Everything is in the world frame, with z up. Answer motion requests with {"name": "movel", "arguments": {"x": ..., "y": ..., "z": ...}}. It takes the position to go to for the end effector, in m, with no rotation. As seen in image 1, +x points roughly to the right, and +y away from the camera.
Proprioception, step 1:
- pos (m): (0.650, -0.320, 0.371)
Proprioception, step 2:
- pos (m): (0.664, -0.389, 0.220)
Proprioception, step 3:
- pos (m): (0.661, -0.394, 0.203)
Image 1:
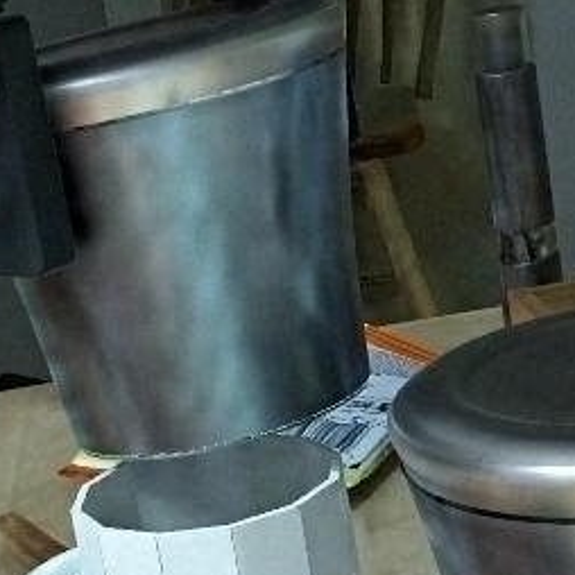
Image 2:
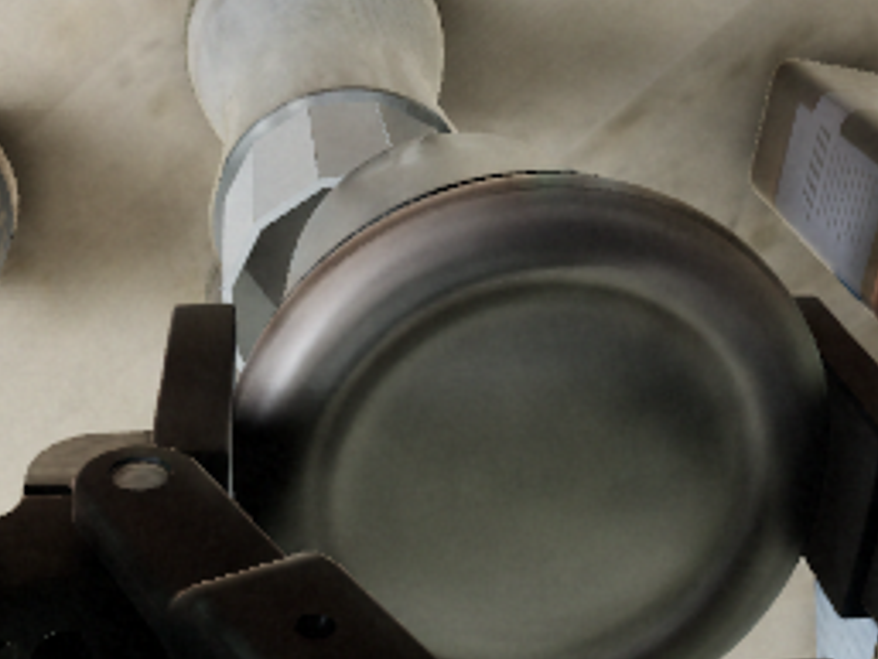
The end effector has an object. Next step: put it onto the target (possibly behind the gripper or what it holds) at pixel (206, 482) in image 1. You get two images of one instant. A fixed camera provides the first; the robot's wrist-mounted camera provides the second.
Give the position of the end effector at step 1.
(0.650, -0.320, 0.371)
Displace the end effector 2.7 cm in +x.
{"name": "movel", "arguments": {"x": 0.688, "y": -0.394, "z": 0.203}}
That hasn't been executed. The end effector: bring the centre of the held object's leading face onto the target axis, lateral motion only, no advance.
{"name": "movel", "arguments": {"x": 0.658, "y": -0.407, "z": 0.203}}
